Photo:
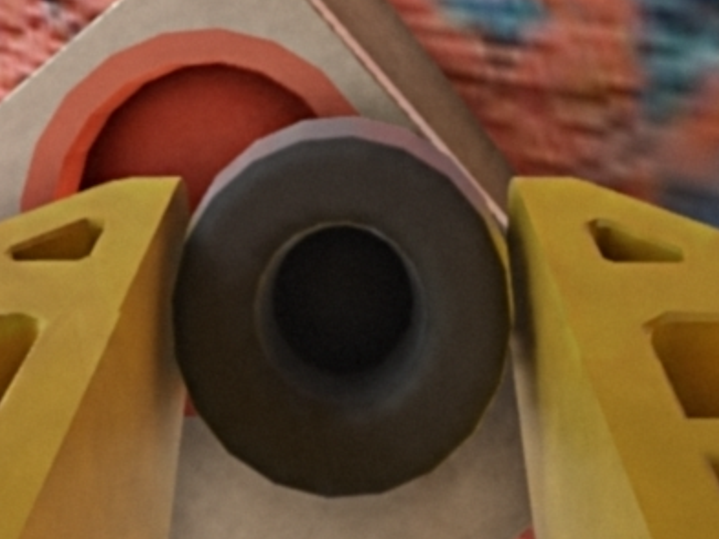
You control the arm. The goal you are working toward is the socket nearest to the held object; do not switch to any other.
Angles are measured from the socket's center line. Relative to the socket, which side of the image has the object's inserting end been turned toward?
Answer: Left

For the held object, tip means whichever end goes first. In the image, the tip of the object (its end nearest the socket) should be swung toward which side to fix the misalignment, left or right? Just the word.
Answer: right

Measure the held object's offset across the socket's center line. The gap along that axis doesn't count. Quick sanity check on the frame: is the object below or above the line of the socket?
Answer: Below

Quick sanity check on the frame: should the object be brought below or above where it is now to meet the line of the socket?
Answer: Above

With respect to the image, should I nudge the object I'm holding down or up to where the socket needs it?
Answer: up

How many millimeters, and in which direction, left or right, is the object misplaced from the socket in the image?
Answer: 13 mm, right
